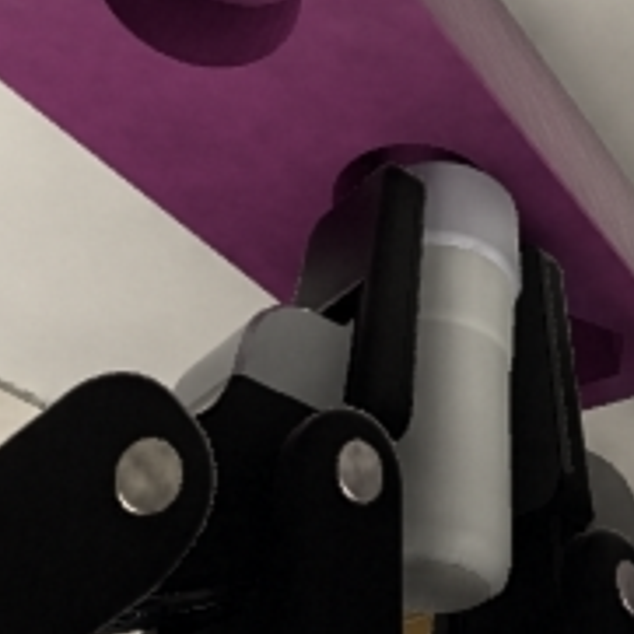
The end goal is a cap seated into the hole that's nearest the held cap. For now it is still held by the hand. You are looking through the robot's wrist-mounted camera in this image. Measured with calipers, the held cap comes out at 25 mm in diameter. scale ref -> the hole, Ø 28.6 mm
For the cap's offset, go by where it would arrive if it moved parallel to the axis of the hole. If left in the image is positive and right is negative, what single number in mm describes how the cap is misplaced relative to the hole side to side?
-4.4 mm

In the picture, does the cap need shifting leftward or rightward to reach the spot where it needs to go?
It needs shifting leftward.
